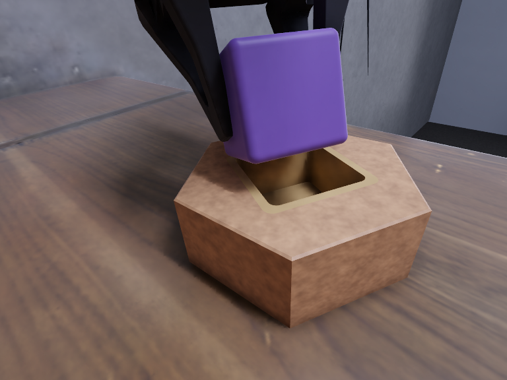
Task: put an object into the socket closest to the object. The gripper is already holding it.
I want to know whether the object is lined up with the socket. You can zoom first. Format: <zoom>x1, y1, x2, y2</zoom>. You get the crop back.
<zoom>130, 0, 440, 310</zoom>
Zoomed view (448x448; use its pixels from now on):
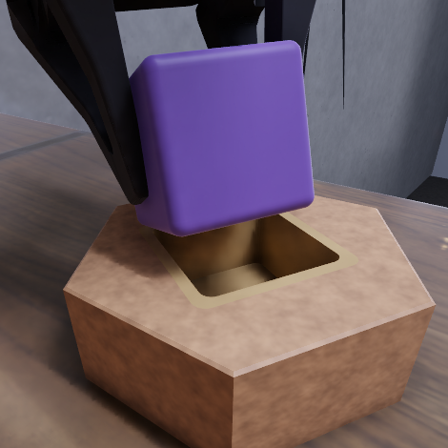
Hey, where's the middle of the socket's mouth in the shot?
(239,242)
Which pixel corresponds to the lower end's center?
(218,217)
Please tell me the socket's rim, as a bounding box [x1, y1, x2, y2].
[149, 203, 345, 299]
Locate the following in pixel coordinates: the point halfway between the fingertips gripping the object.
(210,188)
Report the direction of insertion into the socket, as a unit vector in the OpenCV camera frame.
[0.06, 0.83, 0.55]
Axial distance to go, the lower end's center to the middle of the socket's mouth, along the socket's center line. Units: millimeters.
8.1 mm
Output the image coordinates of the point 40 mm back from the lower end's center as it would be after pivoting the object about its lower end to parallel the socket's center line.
(218,70)
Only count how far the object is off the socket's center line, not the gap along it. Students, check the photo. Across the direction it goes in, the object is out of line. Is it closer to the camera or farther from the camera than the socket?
Farther
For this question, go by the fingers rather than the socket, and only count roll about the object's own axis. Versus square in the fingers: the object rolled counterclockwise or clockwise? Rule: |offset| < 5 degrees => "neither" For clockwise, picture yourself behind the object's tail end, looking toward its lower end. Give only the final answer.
neither
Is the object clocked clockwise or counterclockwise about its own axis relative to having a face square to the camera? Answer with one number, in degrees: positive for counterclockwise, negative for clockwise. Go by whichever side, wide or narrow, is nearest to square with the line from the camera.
23
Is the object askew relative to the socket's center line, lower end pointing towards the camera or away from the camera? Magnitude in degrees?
towards, 17 degrees
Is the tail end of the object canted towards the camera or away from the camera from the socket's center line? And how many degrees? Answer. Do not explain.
away, 17 degrees
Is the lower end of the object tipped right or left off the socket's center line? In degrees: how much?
right, 9 degrees
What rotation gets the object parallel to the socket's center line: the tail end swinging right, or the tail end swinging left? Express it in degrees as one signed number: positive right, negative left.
9
